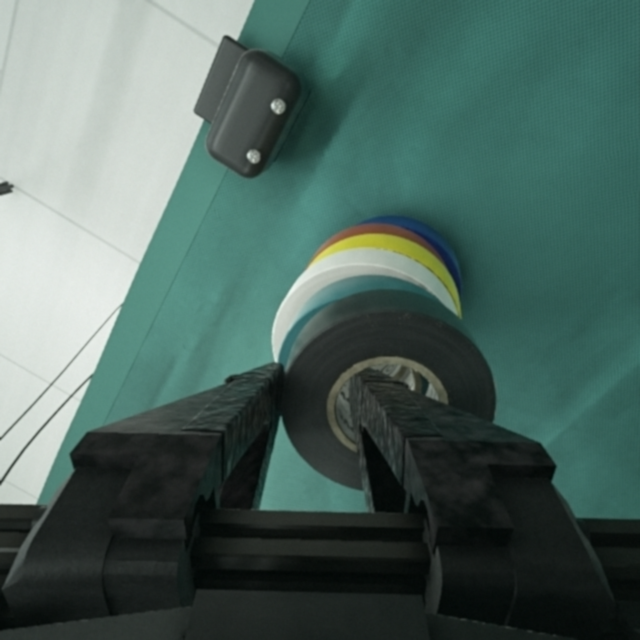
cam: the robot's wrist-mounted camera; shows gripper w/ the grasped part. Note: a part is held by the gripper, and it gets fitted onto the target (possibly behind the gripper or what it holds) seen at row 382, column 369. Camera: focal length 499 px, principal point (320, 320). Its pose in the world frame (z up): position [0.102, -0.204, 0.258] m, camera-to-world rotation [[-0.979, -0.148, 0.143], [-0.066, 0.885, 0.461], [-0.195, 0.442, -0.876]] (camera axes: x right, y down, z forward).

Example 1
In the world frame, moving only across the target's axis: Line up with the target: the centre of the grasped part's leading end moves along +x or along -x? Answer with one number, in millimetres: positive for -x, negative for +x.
-4.8

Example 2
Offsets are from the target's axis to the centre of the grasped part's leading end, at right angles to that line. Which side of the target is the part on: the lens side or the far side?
the lens side

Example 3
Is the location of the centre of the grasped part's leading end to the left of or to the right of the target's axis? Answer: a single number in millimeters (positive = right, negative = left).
4.6

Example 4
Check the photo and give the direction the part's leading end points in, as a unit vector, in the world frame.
[0.14, 0.08, -0.99]

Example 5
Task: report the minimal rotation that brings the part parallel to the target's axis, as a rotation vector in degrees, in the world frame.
[-4, 8, 0]

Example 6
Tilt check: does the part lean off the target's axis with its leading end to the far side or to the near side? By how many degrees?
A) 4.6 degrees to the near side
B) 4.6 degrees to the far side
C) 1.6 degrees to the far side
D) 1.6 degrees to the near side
B

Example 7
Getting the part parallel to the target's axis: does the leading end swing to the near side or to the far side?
Near side

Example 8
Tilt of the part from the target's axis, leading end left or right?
Left

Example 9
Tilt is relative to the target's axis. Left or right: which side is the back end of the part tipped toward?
Right

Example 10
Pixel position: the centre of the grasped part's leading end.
(383, 379)

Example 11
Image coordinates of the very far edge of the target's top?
(357, 456)

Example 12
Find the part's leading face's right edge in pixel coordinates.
(479, 391)

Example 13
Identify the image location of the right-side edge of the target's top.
(468, 401)

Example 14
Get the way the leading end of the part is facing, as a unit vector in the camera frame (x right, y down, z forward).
[0.05, -0.39, 0.92]

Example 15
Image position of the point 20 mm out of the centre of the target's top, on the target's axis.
(362, 416)

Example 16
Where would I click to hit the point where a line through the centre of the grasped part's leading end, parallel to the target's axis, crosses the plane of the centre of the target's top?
(384, 368)
